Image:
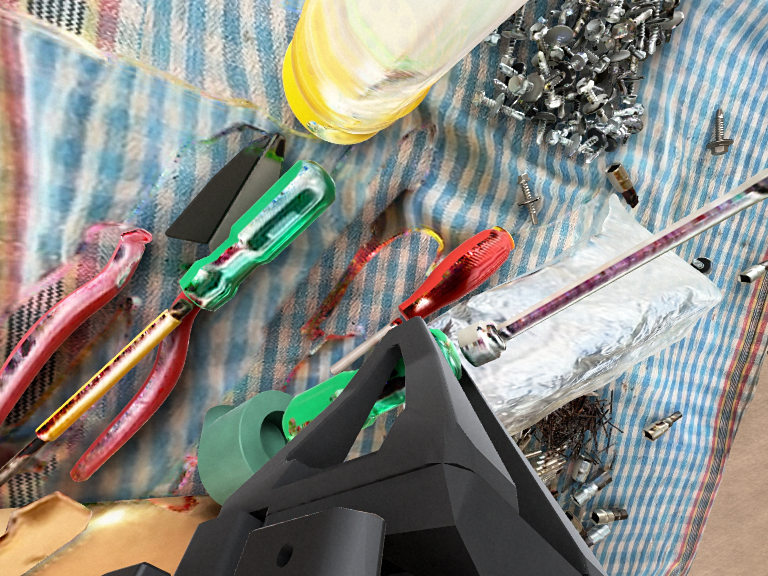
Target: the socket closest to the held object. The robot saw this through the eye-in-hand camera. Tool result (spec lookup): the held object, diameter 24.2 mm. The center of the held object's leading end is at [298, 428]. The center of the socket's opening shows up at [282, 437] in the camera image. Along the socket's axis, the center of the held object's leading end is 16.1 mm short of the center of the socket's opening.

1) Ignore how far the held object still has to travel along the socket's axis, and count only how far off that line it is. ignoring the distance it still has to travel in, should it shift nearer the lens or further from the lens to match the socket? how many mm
further from the lens, 6 mm
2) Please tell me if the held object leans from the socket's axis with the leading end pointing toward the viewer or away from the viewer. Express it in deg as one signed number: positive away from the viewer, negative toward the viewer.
1
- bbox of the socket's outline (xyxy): [260, 410, 303, 466]
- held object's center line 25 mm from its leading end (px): [339, 406]
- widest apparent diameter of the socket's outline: 56 px
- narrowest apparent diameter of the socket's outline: 42 px
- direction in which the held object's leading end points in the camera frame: [-0.75, 0.50, 0.43]
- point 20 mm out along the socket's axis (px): [313, 421]
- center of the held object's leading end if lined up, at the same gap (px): [306, 424]
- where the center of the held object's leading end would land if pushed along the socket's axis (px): [273, 440]
